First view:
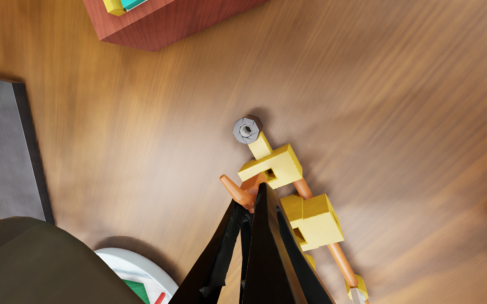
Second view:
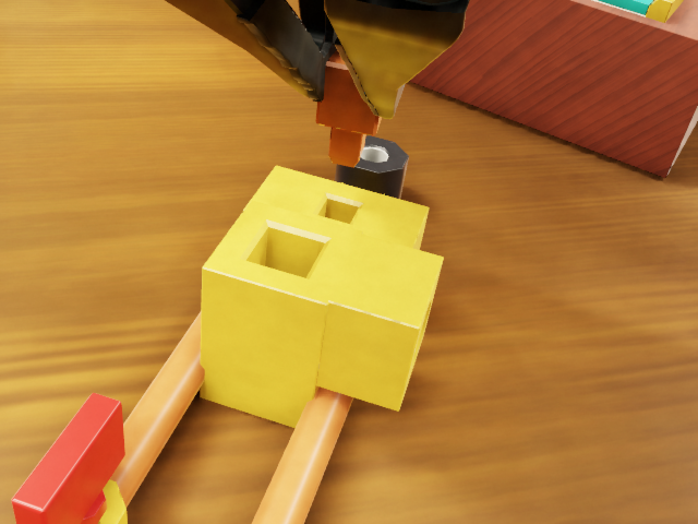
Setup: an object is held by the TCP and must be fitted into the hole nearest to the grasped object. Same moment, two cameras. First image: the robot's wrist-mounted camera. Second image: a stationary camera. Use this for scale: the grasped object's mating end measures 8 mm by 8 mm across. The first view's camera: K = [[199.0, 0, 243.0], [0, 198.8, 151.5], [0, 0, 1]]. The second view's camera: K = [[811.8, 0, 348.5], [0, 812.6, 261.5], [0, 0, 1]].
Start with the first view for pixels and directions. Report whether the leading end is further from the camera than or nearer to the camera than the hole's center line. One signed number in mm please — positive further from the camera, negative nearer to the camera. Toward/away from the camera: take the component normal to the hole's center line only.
-2.6
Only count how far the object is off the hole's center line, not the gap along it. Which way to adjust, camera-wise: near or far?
Far.
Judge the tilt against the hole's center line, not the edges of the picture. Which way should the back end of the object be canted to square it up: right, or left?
It should be canted left.
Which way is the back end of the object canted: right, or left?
It's canted right.
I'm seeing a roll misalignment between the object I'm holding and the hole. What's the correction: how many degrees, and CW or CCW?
5° CW
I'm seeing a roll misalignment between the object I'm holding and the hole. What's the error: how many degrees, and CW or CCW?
5° CCW
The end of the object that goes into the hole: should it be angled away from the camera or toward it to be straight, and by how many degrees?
Away from the camera, 2°
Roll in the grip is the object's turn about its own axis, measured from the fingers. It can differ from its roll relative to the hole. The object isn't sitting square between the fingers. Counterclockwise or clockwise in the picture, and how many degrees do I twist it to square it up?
Clockwise, 7°
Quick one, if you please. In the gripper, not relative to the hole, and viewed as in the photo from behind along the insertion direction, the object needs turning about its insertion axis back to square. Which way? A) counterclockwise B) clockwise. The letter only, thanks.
B
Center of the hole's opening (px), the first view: (268, 175)
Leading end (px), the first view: (260, 176)
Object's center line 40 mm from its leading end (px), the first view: (248, 211)
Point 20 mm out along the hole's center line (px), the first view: (264, 188)
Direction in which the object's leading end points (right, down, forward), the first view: [0.24, -0.35, 0.90]
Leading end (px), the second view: (345, 160)
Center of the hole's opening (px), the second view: (338, 208)
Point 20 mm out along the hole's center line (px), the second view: (348, 141)
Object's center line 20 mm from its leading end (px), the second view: (354, 91)
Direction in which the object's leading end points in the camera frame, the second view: [-0.11, 0.74, 0.66]
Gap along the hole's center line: 11.4 mm
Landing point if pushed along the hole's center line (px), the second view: (339, 196)
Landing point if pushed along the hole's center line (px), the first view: (263, 170)
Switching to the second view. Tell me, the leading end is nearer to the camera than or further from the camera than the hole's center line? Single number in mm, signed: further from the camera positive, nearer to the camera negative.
+5.6
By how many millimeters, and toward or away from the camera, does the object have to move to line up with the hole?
5.6 mm toward the camera.
